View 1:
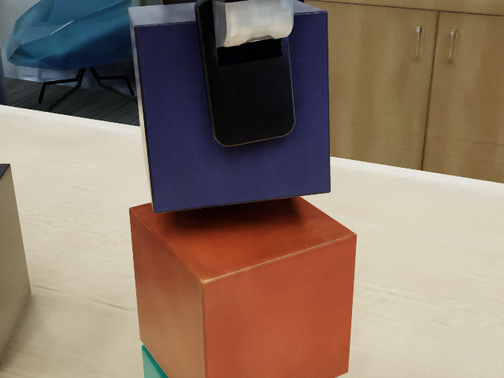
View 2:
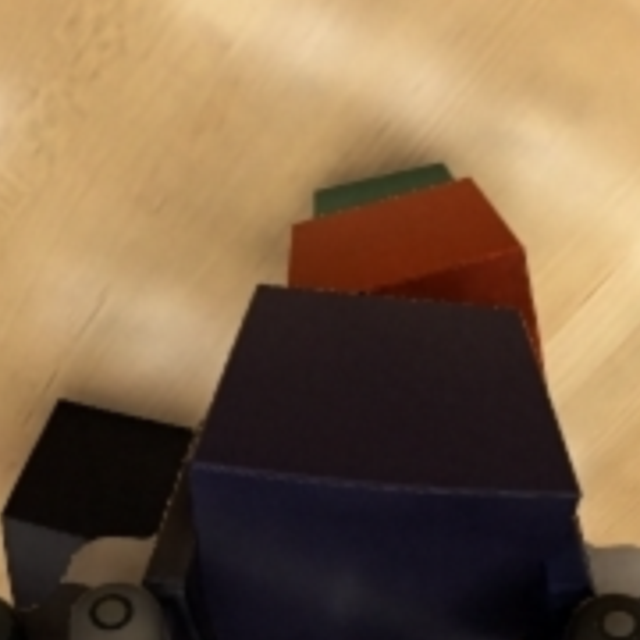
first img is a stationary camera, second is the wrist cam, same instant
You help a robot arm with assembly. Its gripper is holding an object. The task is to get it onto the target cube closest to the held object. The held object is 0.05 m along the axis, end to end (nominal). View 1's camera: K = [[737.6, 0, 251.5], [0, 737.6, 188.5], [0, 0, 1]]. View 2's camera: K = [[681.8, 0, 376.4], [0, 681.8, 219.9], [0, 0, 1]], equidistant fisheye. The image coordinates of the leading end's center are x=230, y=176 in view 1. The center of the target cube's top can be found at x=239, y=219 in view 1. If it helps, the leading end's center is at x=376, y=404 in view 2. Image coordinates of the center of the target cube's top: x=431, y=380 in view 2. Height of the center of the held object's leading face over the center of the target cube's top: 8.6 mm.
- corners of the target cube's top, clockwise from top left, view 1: x=127, y=206, x=267, y=172, x=359, y=234, x=201, y=283
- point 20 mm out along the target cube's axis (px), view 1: x=238, y=157
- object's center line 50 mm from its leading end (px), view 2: x=368, y=606
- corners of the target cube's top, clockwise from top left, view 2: x=281, y=310, x=526, y=244, x=555, y=435, x=348, y=491
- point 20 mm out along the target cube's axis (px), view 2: x=447, y=437
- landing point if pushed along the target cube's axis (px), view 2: x=372, y=381
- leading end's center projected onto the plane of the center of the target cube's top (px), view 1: x=230, y=201

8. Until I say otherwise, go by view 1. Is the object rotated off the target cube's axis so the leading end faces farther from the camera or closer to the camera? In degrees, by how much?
closer, 5.7°

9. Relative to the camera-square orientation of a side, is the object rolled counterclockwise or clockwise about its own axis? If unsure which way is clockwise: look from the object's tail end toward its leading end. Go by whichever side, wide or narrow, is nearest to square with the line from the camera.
counterclockwise

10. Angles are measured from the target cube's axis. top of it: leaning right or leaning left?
left

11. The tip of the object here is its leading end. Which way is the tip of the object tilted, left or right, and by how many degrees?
Right, 2.9 degrees

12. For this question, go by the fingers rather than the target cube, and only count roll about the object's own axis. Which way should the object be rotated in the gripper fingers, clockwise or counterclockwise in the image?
Counterclockwise

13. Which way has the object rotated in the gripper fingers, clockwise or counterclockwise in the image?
Clockwise

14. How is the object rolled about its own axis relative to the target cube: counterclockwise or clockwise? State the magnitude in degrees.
clockwise, 19.7°

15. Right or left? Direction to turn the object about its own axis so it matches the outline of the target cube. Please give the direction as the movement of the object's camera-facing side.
right

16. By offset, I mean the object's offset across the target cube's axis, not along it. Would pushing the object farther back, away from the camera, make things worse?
Yes

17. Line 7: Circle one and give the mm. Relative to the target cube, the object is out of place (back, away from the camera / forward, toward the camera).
Back, away from the camera, 12.2 mm

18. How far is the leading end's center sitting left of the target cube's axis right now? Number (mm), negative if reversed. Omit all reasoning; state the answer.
+2.5

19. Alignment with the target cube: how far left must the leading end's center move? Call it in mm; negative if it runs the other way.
-2.5

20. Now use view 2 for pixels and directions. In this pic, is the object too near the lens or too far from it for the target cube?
Too near

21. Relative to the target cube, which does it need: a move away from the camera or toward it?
away
